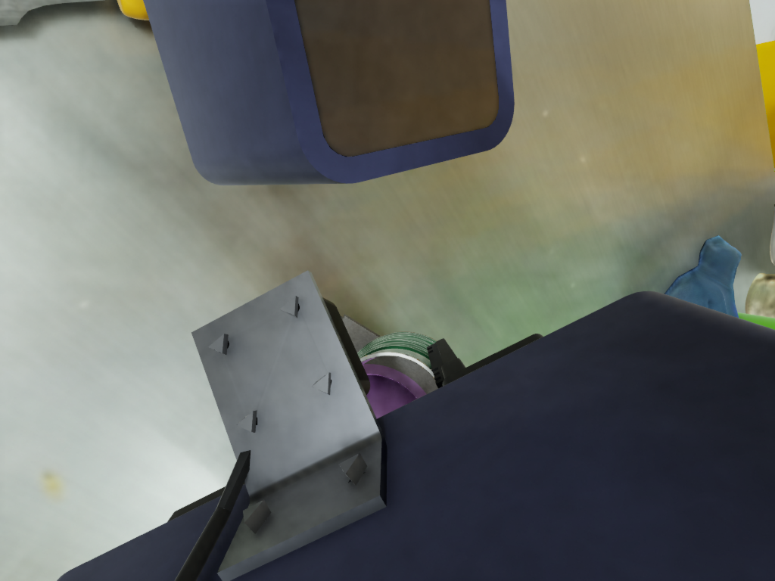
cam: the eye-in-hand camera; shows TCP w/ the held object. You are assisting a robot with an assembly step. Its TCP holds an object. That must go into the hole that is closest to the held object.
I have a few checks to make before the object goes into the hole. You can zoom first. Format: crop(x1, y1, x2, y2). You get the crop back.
crop(210, 221, 570, 581)
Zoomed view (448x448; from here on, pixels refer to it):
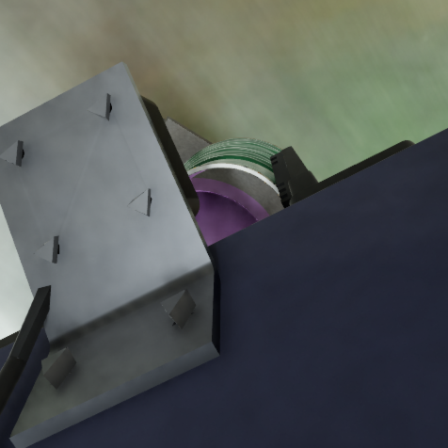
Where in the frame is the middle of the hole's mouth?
(196, 271)
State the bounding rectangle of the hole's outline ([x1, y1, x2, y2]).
[117, 190, 275, 356]
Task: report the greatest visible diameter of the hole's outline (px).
166
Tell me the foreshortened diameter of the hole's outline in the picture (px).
158
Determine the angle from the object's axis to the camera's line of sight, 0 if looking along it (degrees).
9
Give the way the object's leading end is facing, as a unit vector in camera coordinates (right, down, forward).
[0.14, 0.10, 0.99]
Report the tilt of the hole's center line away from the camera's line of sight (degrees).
7
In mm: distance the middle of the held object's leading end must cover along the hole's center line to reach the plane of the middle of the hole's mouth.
Unclear when looking along the axis: probably 9 to 33 mm. A side view would settle it.
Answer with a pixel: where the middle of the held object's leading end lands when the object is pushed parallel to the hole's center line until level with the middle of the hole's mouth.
(242, 217)
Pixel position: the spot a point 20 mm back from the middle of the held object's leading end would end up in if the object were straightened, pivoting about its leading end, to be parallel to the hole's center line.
(243, 218)
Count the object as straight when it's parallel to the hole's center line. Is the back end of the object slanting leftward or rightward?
It slants leftward.
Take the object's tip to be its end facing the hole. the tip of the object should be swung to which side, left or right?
left
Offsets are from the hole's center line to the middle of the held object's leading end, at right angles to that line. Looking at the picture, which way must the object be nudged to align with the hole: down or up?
Down
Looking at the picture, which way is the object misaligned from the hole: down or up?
Up
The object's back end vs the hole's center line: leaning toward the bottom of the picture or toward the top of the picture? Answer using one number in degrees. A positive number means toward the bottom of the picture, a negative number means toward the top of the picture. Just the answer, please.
6
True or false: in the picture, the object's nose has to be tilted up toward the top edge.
False
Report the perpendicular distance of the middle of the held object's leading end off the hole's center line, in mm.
26.6
